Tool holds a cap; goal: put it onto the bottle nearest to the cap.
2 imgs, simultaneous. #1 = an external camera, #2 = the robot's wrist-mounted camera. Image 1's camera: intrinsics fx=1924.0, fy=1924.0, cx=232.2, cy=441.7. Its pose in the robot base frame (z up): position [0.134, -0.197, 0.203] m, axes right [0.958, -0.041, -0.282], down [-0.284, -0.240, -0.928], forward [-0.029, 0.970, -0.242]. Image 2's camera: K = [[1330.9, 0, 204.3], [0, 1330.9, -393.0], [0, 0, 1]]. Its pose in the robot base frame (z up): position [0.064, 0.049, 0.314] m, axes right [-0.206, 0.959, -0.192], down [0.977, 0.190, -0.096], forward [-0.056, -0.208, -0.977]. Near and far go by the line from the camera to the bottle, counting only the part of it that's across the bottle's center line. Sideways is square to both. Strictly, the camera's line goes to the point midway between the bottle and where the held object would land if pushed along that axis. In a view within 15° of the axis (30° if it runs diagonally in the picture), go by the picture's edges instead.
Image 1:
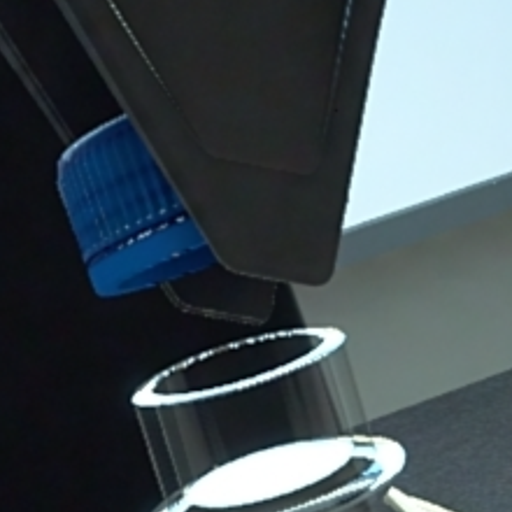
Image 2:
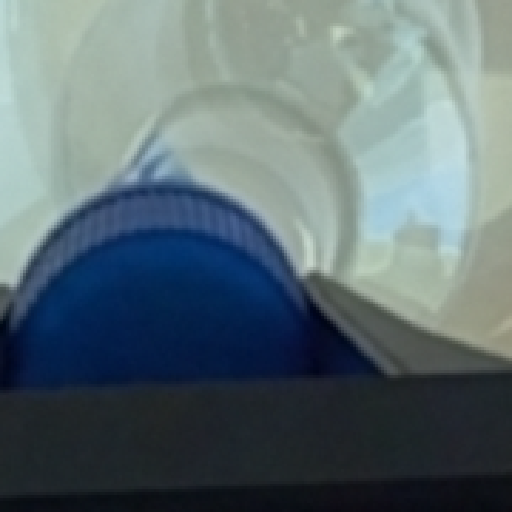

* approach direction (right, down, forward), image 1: [0.28, 0.93, 0.24]

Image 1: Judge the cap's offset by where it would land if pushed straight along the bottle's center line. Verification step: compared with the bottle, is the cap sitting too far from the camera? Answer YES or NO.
NO

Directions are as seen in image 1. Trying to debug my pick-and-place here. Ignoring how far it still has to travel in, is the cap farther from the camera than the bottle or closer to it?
Closer
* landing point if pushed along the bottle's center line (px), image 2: (186, 280)
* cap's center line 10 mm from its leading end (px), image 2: (160, 376)
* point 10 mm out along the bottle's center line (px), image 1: (213, 285)
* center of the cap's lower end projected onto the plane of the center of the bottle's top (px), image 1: (257, 361)

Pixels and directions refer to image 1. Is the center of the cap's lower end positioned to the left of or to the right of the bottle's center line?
right

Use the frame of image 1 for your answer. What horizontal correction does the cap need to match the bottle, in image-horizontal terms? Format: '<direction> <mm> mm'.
left 2.5 mm
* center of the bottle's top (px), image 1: (236, 363)

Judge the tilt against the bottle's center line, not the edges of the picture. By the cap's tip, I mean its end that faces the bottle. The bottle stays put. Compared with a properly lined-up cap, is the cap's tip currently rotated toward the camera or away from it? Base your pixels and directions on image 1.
The tip is rotated 14° toward the camera.

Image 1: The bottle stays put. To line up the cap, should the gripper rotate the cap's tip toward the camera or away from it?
Rotate the tip 14° away from the camera.
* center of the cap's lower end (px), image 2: (158, 333)
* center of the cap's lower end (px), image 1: (224, 248)
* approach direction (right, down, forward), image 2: [0.19, 0.10, 0.98]
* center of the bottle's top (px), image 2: (208, 264)

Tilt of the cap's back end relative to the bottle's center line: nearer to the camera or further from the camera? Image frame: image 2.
nearer

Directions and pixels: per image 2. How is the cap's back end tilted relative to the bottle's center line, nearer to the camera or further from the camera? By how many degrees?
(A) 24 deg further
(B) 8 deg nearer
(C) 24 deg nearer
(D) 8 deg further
B

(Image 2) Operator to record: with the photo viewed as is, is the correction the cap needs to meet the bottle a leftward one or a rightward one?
Rightward

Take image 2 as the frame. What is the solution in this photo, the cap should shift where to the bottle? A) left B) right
B
